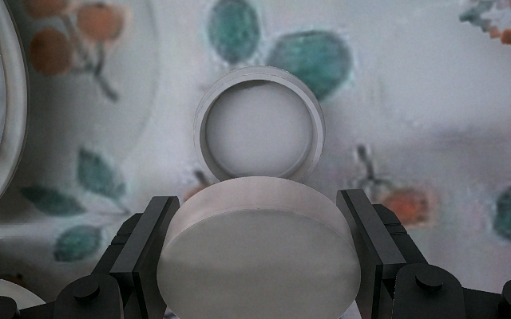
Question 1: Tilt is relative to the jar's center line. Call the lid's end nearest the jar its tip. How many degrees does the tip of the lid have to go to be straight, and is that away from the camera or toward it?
19°, away from the camera
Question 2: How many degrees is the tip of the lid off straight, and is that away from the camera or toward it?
19°, toward the camera
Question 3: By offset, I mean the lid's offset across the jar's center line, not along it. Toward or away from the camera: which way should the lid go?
Toward the camera
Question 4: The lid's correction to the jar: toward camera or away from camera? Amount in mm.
Toward camera, 26 mm.
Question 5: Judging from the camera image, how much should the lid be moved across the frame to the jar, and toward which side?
2 mm toward the left
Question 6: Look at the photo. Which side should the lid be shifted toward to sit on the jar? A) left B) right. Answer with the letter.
A
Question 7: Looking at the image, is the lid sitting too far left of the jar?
No
